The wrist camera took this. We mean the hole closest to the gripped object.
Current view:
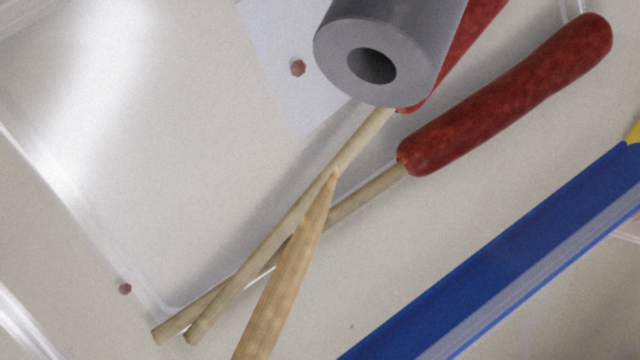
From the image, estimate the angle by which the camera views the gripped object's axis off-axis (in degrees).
61
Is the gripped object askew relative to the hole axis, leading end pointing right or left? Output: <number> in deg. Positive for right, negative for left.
0
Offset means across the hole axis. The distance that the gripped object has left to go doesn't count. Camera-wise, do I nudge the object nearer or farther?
farther
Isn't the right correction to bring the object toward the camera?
No
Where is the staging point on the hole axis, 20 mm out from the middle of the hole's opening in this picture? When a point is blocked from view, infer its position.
(332,149)
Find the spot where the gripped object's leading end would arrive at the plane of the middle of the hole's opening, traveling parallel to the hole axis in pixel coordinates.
(388,57)
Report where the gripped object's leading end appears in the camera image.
(339,164)
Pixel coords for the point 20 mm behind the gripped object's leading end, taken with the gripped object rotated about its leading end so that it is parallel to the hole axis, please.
(292,267)
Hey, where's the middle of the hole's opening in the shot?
(371,66)
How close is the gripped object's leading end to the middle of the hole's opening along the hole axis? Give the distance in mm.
24.7 mm
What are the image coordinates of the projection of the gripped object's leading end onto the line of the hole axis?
(322,170)
